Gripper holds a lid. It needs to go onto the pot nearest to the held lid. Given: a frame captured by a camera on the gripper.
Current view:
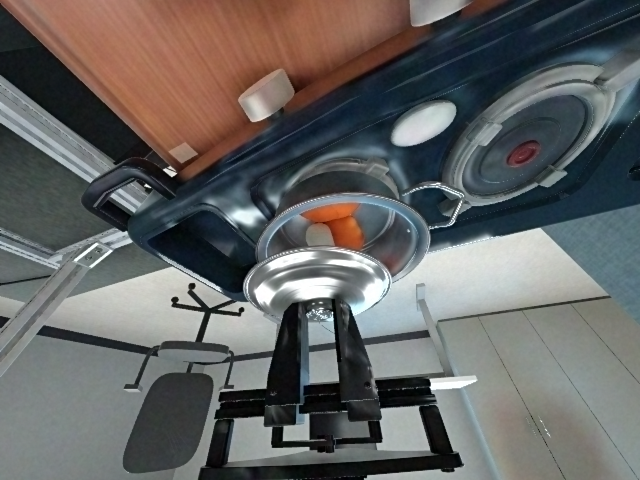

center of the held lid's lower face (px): [318, 290]
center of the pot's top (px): [341, 261]
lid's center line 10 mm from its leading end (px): [319, 304]
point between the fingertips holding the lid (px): [318, 306]
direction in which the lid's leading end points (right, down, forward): [-0.05, -0.73, 0.68]
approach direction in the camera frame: [-0.04, -0.76, 0.64]
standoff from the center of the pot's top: 6 mm
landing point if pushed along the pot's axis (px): [318, 281]
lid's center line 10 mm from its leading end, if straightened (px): [318, 304]
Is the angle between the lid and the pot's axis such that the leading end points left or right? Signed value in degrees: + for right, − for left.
-1
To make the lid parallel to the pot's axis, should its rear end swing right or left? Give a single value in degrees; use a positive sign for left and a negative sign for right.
+1
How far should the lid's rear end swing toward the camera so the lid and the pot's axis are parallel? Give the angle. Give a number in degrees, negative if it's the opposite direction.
-3
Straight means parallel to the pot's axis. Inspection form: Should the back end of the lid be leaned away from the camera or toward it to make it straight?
The back end should be leaned 3° away from the camera.
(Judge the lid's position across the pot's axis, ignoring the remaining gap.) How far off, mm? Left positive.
16 mm
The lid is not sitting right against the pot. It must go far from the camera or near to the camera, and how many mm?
Near to the camera, by 23 mm.
